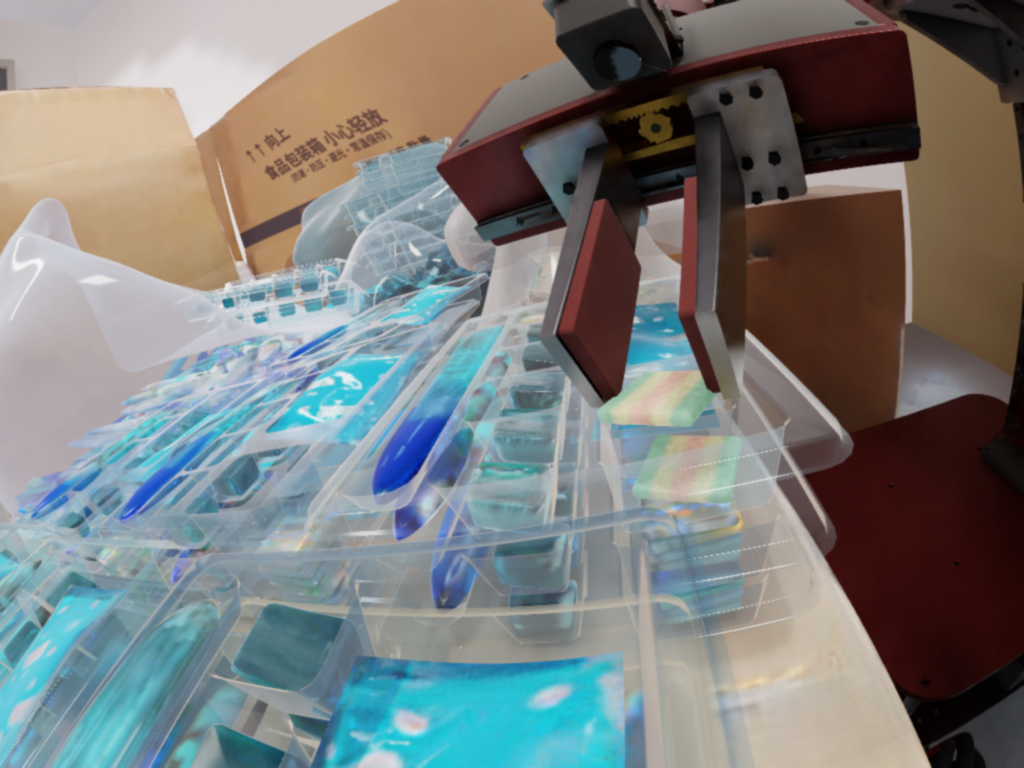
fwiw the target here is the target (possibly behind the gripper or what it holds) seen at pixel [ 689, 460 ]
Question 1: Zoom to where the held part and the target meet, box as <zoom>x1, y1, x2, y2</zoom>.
<zoom>540, 360, 800, 620</zoom>
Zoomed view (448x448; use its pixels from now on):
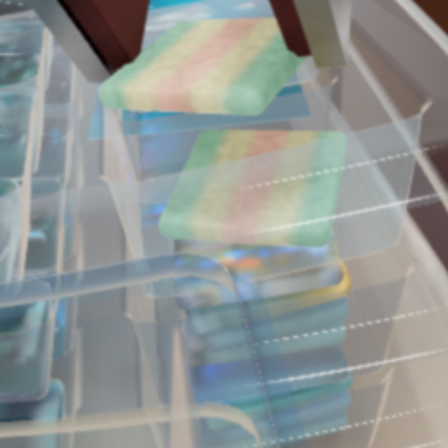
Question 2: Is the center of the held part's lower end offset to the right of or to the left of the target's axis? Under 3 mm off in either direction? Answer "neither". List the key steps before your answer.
Leading end at (217, 72), target at (258, 173)
Gap along the axis ≈ 14.2 mm
Pushed straight on, it lands at (228, 172)
Its miss has a component of 29.0 px to the left
Scale that way ≈ 7.84 px/mm
Offset = 29.0 / 7.84 = 3.7 mm
=> Left
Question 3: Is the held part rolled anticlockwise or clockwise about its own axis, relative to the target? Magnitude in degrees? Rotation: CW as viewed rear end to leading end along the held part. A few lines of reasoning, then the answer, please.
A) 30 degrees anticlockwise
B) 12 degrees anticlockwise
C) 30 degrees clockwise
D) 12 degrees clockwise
Across its leading end, its midline runs from (144, 71) to (297, 73)
Matched to the target, that would run from (137, 79) to (301, 66)
So it's rolled about 12° clockwise
=> D
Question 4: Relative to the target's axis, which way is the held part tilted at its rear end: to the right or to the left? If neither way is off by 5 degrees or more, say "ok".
ok
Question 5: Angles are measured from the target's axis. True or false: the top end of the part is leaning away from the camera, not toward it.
True
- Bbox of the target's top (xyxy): [154, 126, 348, 232]
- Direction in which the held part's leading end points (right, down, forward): [0.28, 0.92, 0.26]
